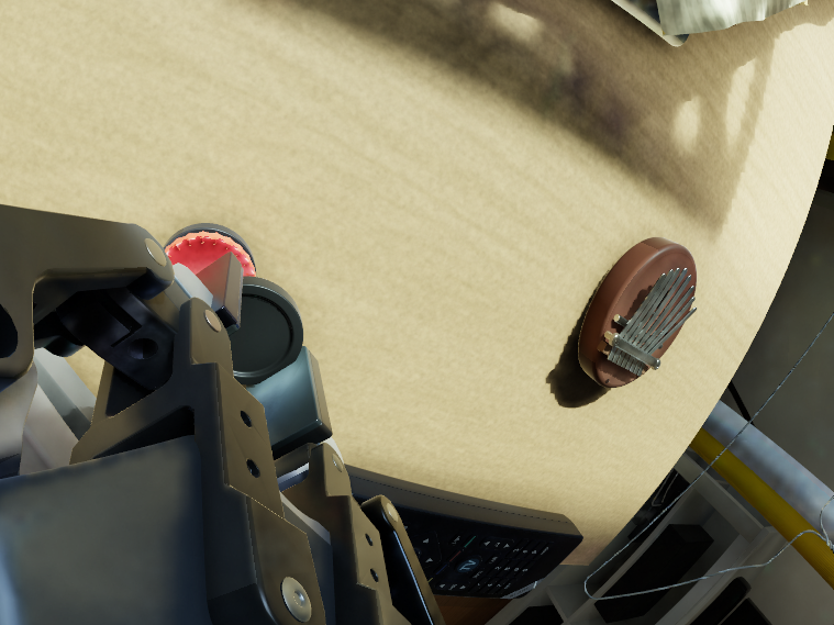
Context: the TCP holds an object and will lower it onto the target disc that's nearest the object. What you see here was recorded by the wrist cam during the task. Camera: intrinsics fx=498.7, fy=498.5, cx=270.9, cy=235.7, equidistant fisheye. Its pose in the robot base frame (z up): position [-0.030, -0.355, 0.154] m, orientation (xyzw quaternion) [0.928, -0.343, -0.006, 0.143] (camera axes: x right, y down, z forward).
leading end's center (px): [246, 326]
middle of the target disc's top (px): [204, 287]
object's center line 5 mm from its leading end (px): [246, 335]
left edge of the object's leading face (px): [191, 325]
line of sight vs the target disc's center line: 22°
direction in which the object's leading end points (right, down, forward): [-0.02, -0.28, 0.96]
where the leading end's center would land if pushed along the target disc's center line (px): [245, 312]
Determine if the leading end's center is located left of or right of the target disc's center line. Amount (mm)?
right, 12.5 mm
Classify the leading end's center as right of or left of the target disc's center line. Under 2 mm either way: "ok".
right
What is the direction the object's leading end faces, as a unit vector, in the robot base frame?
[0.06, -0.03, -1.00]
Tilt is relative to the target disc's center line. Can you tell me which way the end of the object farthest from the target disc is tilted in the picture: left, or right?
Left
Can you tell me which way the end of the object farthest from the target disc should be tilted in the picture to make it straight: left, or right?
Right
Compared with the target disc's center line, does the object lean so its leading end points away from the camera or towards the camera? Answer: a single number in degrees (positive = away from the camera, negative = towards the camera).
-1
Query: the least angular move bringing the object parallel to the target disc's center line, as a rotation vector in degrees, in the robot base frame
[2, 3, 0]
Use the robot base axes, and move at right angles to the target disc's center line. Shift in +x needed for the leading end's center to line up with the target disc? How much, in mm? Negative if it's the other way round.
-3.9
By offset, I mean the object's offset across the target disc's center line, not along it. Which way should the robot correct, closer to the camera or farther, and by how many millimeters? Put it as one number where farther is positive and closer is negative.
-8.1 mm
